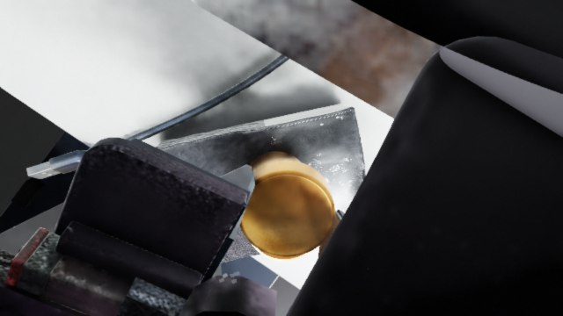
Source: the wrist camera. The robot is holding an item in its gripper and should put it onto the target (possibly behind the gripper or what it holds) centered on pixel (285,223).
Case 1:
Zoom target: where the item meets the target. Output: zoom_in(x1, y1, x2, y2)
zoom_in(200, 96, 420, 316)
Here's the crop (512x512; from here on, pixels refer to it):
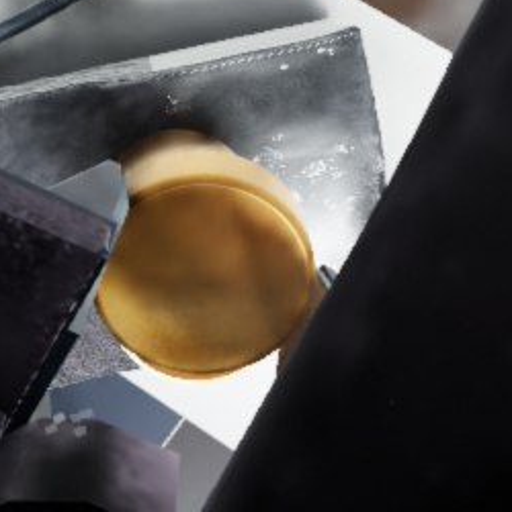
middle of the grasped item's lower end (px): [201, 249]
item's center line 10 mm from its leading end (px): [202, 280]
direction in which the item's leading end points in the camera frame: [0.00, -0.36, 0.93]
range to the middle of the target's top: 16.9 cm
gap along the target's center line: 0.56 cm
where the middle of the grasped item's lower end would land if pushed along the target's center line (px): [198, 238]
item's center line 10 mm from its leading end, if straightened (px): [207, 269]
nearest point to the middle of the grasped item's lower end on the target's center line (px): [203, 310]

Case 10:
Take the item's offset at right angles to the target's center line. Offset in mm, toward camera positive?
9.8 mm

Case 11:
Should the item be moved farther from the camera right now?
Yes

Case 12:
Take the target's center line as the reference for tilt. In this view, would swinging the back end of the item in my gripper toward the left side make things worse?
Yes

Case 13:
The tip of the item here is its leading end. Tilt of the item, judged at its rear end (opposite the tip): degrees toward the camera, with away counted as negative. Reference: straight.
-8°

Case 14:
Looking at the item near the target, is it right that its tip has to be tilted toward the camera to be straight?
No
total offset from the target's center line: 1.00 cm
